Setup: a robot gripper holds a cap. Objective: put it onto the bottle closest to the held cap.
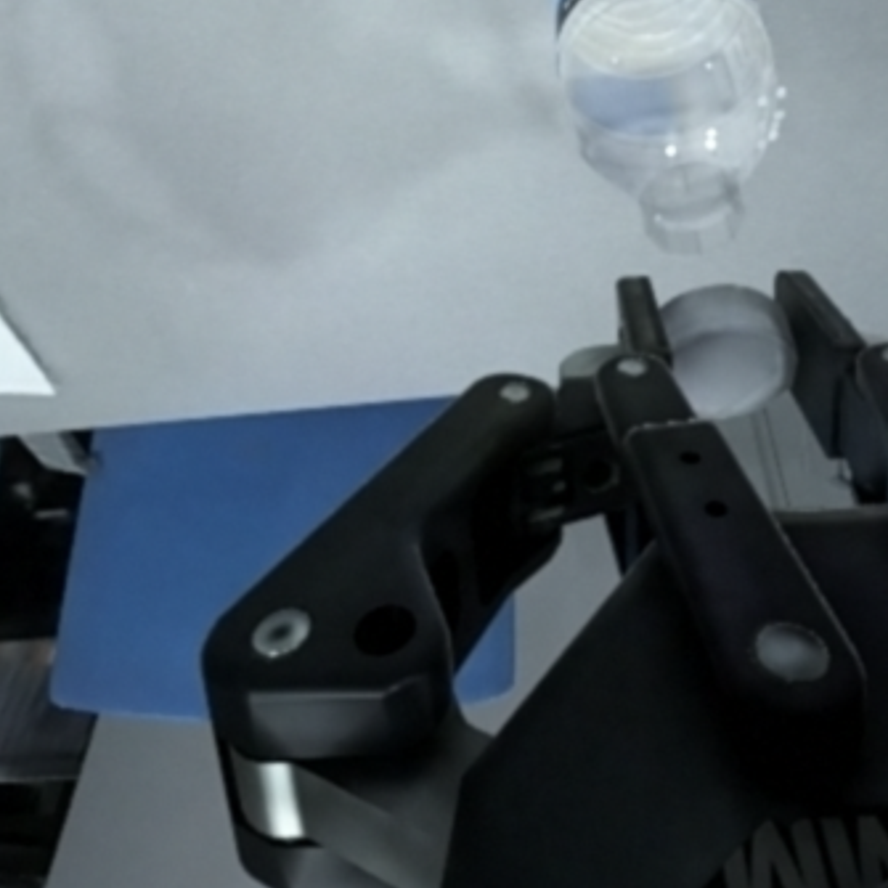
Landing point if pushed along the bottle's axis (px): (692, 218)

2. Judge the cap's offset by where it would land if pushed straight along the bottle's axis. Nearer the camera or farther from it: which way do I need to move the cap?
Farther from it.

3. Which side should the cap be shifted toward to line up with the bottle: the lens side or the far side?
the far side
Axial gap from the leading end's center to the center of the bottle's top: 31.3 mm

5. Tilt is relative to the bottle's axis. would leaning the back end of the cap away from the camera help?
yes

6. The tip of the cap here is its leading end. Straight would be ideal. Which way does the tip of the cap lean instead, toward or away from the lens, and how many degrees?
Away from the lens, 6°
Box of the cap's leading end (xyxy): [644, 281, 785, 373]
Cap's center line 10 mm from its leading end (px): (723, 369)
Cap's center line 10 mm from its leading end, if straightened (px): (723, 372)
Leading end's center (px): (714, 330)

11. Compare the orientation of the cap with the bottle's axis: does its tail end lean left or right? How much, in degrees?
Right, 1 degree
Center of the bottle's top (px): (694, 225)
